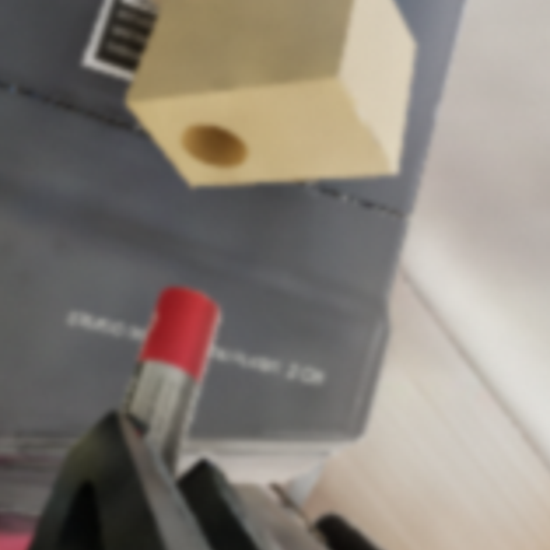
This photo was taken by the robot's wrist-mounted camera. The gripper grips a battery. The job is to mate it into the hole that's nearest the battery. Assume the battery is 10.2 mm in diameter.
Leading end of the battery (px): x=192, y=295
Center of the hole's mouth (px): x=214, y=146
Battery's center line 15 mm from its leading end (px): x=165, y=383
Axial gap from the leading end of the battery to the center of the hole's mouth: 28 mm
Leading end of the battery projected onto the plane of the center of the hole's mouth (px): x=232, y=154

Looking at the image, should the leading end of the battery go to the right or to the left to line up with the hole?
Left

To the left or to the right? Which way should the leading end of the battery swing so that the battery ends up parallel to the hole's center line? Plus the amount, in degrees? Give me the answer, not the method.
1 deg left
